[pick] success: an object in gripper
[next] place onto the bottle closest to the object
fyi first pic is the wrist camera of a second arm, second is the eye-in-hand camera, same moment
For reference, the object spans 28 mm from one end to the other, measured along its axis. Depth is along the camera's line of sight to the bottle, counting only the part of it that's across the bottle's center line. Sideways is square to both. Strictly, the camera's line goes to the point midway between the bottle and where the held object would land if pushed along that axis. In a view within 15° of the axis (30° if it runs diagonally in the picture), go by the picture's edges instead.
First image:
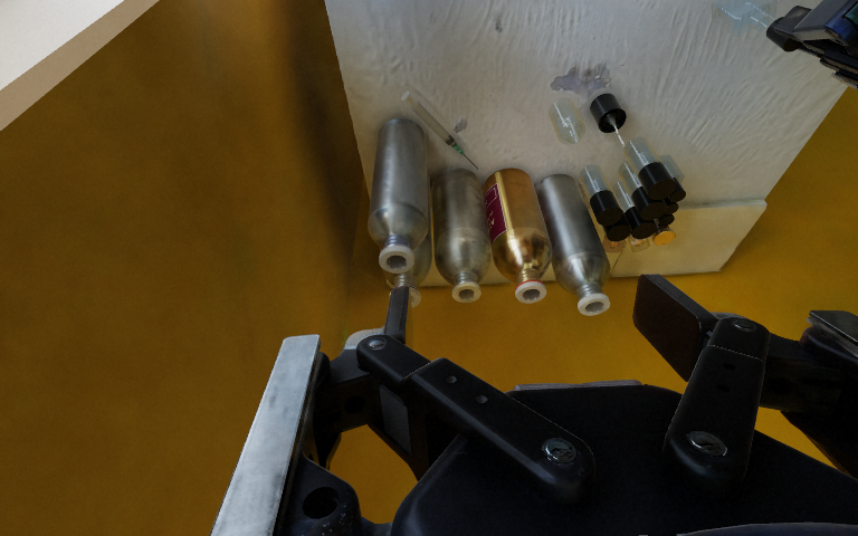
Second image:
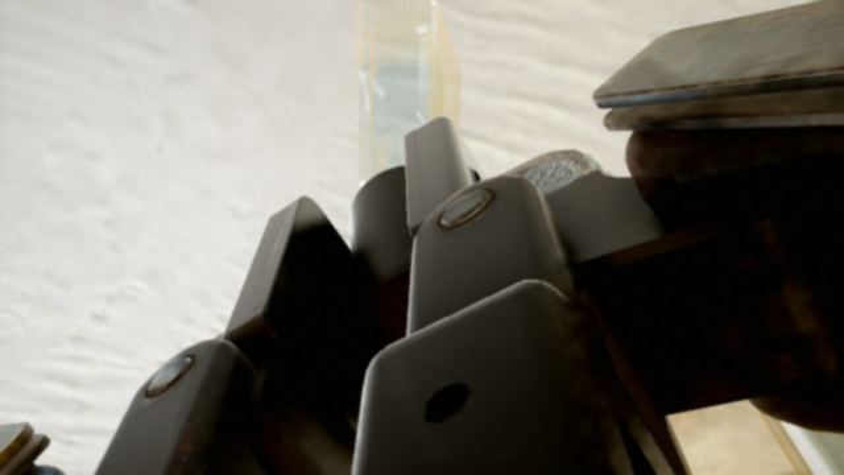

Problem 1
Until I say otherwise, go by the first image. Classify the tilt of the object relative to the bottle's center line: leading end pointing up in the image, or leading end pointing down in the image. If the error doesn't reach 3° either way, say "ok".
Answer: ok

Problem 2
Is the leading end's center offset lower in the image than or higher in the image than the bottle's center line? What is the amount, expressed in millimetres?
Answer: 3.8 mm higher

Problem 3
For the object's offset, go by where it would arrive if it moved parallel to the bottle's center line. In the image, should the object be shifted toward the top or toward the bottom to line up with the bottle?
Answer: Toward the bottom

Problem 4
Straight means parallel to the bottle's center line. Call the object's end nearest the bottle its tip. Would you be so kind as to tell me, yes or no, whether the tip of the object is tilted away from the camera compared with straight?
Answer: No

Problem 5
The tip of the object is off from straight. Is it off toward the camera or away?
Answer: toward
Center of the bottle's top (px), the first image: [762, 24]
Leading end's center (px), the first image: [778, 28]
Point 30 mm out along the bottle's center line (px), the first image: [780, 36]
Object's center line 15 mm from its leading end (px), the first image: [788, 34]
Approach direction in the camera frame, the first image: [-0.02, -0.76, 0.65]
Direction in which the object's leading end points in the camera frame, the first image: [-0.04, -0.78, 0.63]
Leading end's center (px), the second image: [409, 218]
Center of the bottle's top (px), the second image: [413, 179]
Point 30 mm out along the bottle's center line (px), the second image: [427, 271]
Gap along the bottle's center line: 19.5 mm
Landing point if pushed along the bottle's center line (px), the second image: [402, 164]
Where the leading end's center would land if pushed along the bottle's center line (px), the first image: [766, 20]
